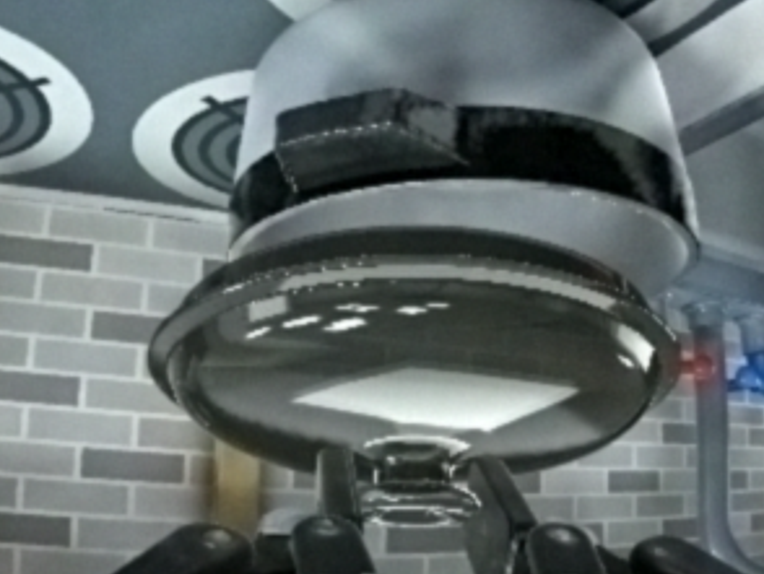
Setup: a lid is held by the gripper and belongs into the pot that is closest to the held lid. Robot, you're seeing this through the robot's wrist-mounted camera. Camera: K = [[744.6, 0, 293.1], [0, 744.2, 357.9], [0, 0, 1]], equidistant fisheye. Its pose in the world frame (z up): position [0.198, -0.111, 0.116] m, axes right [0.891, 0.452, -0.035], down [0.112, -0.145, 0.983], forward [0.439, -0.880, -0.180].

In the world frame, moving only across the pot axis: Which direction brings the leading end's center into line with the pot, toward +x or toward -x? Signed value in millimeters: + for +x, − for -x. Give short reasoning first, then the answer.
Move to the right ≈ 12.4 mm, along [0.79, 0.62, 0.00]
Move away from the viewer ≈ 16.5 mm, along [0.62, -0.79, 0.00]
x: 12.4 × 0.79 + 16.5 × 0.62 = 20.0 mm
Answer: +20.0

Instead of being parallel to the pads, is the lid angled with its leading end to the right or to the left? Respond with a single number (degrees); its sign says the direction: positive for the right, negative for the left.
0

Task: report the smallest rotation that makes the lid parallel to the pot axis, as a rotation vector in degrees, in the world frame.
[10, 7, 0]

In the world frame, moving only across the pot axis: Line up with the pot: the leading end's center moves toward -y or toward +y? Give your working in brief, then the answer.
Move to the right ≈ 12.4 mm, along [0.79, 0.62, 0.00]
Move away from the viewer ≈ 16.5 mm, along [0.62, -0.79, 0.00]
y: 12.4 × 0.62 + 16.5 × -0.79 = -5.3 mm
Answer: -y

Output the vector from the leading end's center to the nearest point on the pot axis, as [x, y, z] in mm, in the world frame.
[19.9, -5.4, 0.0]

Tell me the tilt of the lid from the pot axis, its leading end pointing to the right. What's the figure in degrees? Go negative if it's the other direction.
-1

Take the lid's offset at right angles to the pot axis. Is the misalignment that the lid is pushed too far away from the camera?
No

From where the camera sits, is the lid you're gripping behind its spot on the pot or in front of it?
In front

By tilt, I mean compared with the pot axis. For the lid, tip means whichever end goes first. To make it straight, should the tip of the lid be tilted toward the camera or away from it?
The tip should be tilted 12° toward the camera.

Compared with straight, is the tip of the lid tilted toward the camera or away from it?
The tip is tilted 12° away from the camera.

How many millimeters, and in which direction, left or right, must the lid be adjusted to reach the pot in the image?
12.4 mm, right
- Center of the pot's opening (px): [463, 277]
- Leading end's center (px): [414, 352]
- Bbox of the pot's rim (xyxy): [239, 188, 687, 327]
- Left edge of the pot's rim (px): [245, 280]
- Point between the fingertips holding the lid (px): [407, 492]
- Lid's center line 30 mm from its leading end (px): [413, 477]
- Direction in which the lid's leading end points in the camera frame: [0.06, -0.92, 0.38]
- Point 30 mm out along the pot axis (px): [464, 390]
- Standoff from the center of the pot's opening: 23.4 mm
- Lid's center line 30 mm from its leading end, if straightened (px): [412, 480]
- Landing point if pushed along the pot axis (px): [414, 258]
